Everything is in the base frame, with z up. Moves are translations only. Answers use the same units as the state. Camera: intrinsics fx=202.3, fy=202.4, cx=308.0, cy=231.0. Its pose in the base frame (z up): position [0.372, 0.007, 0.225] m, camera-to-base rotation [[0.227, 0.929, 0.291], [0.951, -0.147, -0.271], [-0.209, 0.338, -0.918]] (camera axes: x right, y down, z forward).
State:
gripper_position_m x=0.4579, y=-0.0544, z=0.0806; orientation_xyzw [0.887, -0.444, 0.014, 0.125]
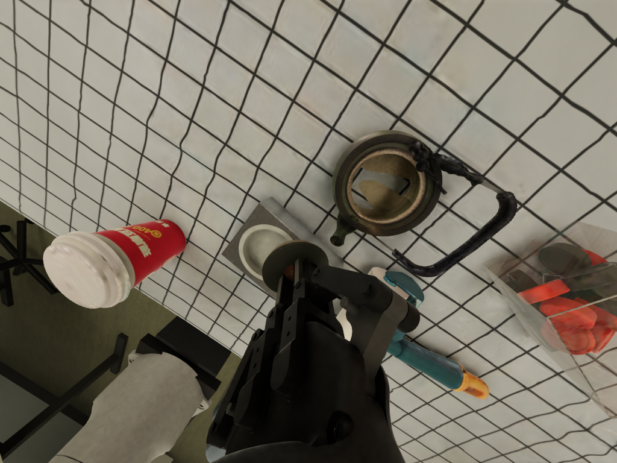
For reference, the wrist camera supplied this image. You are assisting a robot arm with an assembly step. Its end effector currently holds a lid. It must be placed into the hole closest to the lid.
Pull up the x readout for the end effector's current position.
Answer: 0.4579
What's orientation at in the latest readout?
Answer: [0.887, -0.444, 0.014, 0.125]
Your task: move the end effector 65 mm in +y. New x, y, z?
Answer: x=0.4579, y=0.0106, z=0.0806
